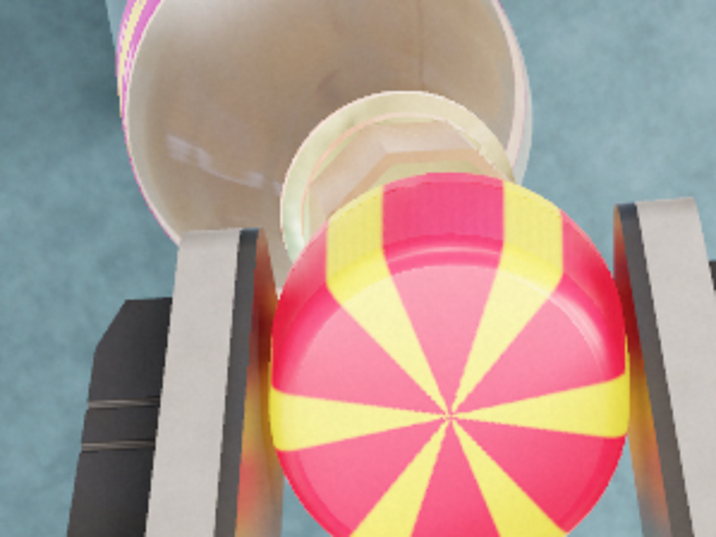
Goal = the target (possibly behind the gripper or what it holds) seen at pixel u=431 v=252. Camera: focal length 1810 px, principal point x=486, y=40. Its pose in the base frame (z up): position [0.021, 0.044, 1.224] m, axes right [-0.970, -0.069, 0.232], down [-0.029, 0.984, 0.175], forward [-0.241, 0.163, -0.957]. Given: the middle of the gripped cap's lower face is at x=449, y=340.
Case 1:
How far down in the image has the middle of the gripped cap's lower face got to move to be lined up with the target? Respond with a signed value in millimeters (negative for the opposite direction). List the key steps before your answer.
Leading end at x=449, y=340, target at x=431, y=252
Gap along the axis ≈ 45.8 mm
Pushed straight on, it lands at x=364, y=207
Its miss has a component of 48.9 px up in the image
Scale that way ≈ 8.36 px/mm
Offset = 48.9 / 8.36 = 5.8 mm
Final answer: 5.8
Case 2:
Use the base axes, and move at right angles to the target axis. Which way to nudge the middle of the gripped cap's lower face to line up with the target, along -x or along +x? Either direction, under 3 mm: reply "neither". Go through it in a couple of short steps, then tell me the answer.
Move right ≈ 7.7 mm, along [-1.00, -0.07, 0.00]
Move down in the image ≈ 5.8 mm, along [-0.07, 1.00, 0.00]
x: 7.7 × -1.0 + 5.8 × -0.07 = -8.1 mm
Final answer: -x
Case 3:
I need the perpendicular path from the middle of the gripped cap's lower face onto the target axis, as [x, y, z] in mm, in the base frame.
[-8.1, 5.3, 0.0]
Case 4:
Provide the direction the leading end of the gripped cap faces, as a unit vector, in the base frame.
[-0.21, -0.01, -0.98]
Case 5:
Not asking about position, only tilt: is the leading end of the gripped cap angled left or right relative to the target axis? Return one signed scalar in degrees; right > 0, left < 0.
12
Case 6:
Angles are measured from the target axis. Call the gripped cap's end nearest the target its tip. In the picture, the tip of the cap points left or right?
right
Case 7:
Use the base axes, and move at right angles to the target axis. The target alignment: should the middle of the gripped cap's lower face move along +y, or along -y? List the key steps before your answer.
Move right ≈ 7.7 mm, along [-1.00, -0.07, 0.00]
Move down in the image ≈ 5.8 mm, along [-0.07, 1.00, 0.00]
y: 7.7 × -0.07 + 5.8 × 1.0 = 5.3 mm
Final answer: +y
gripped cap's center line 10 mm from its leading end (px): x=449, y=380
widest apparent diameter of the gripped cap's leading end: 349 px
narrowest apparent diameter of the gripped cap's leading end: 332 px
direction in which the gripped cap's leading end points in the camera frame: [-0.02, -0.17, 0.98]
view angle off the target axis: 20°
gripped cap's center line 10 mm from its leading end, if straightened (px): x=474, y=380
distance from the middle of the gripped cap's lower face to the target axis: 9.7 mm
